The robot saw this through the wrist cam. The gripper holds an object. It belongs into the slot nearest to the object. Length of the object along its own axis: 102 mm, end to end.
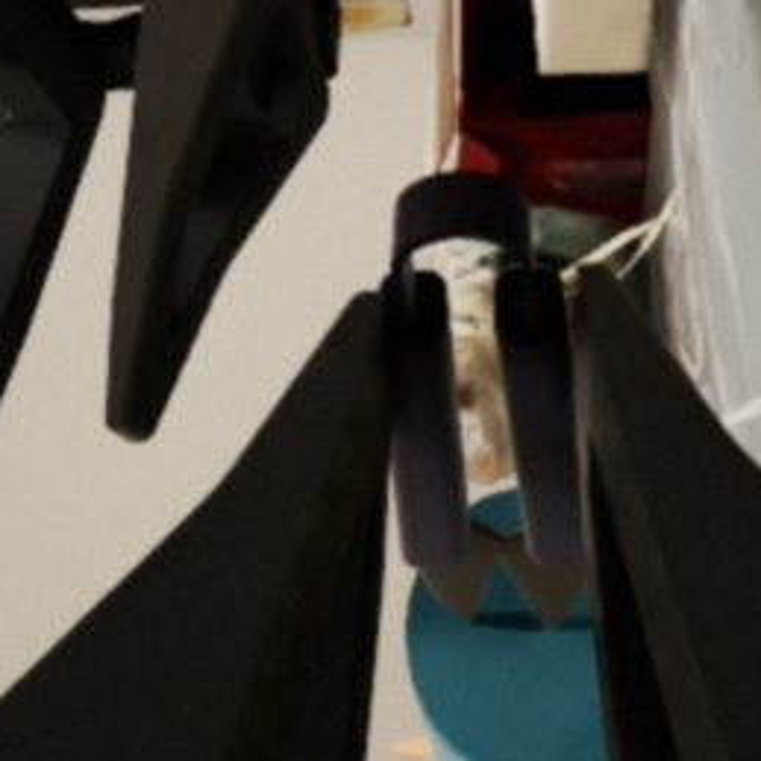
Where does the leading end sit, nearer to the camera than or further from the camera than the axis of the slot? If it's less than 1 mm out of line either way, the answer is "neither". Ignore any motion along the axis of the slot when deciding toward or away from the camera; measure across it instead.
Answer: nearer
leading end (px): (509, 627)
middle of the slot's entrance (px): (533, 620)
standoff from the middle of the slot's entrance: 14.4 mm
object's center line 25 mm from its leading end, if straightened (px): (502, 557)
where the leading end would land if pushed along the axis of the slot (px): (513, 661)
